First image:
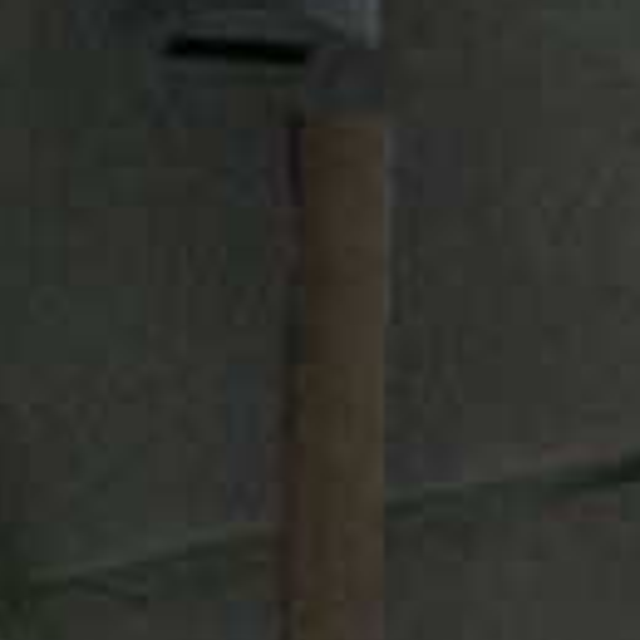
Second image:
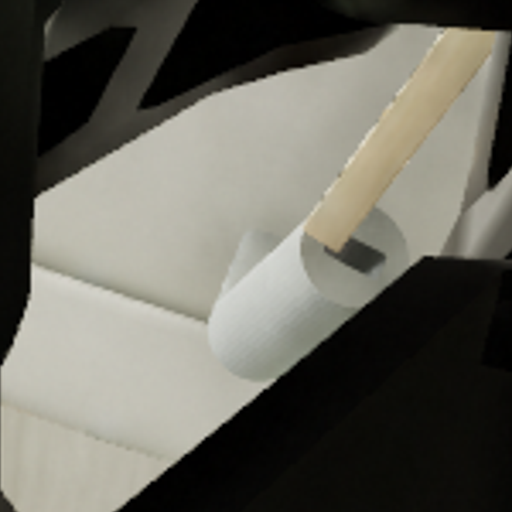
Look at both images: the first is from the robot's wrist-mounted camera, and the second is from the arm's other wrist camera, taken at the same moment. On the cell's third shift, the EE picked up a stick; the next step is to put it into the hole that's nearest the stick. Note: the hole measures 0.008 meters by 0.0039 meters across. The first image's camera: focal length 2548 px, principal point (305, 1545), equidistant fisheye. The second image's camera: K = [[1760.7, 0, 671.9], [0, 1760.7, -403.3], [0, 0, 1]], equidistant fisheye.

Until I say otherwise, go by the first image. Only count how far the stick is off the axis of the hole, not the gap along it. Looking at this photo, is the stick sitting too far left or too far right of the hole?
It's sitting too far right.
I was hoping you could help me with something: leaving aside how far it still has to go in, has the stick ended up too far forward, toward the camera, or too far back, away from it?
forward
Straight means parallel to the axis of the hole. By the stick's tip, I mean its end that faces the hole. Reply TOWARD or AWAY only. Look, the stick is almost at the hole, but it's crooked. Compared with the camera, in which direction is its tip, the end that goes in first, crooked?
TOWARD
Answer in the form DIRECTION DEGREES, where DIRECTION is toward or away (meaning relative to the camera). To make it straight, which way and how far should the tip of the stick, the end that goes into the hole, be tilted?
away 12
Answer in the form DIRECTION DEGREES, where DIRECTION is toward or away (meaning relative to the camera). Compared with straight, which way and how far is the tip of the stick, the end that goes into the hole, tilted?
toward 12
